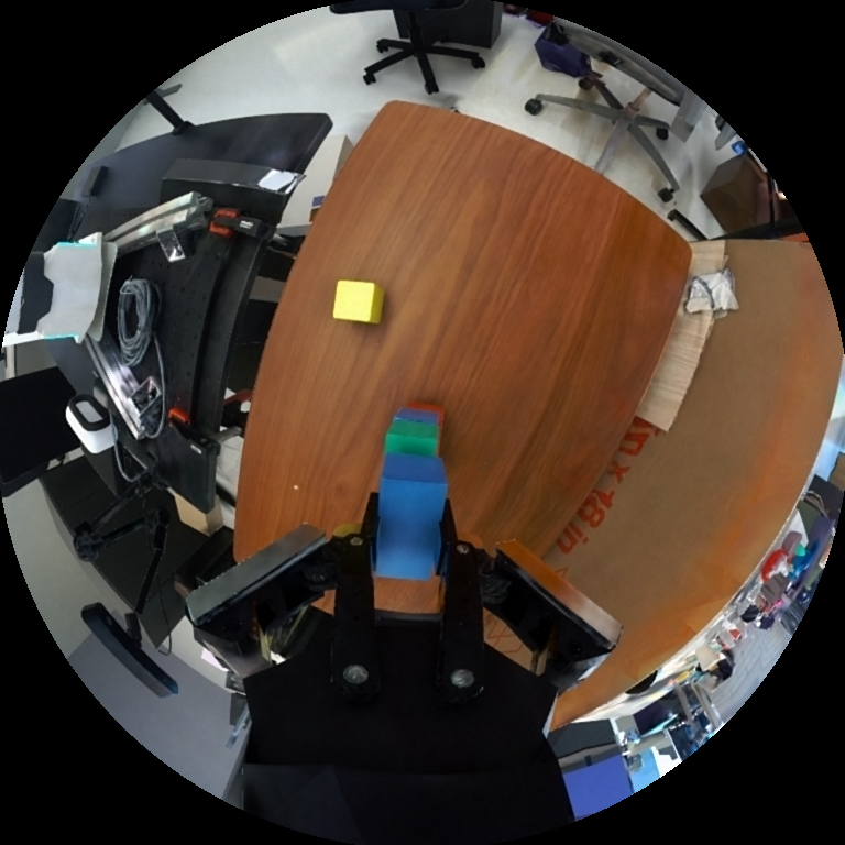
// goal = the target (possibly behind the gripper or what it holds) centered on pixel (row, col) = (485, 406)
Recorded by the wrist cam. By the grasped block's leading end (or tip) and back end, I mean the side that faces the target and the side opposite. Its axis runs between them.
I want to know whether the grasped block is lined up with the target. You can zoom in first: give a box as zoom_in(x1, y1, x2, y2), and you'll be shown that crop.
zoom_in(290, 370, 520, 600)
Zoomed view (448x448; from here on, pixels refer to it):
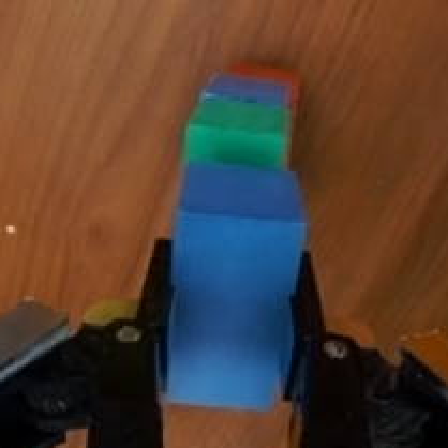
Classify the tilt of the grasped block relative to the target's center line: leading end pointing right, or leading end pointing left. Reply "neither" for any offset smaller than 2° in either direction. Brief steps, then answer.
Leading end at [229, 260]
20 mm back along its center line: [227, 303]
If it were straight, that would be at [218, 301]
The difference has a component of 10.0 px right
At about 3.96 px/mm, that's 10.0 / 3.96 = 2.5 mm
Its back end leans asin(2.5 / 20) = 7° that way, so its leading end points left
Answer: Left
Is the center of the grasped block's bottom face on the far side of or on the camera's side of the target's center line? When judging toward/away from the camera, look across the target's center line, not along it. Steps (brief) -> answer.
Leading end at [229, 260], target at [226, 225]
Gap along the axis ≈ 8.9 mm
Pushed straight on, it lands at [233, 245]
Its miss has a component of 16.7 px away from the camera
Scale that way ≈ 2.91 px/mm
Offset = 16.7 / 2.91 = 5.7 mm
Answer: Far side
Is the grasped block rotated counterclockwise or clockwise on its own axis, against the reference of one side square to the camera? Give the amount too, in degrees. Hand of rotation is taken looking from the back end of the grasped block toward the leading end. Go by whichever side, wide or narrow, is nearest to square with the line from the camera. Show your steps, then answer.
Across its leading end, its midline runs from [178, 255] to [280, 264]
Square to the camera, that would run from [178, 258] to [280, 262]
So it's rolled about 4° clockwise
Answer: Clockwise, 4°
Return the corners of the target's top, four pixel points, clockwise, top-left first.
[184, 122], [288, 136], [264, 313], [174, 299]
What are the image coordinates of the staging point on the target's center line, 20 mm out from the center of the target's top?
[215, 260]
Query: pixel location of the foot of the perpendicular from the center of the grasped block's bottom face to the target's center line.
[221, 240]
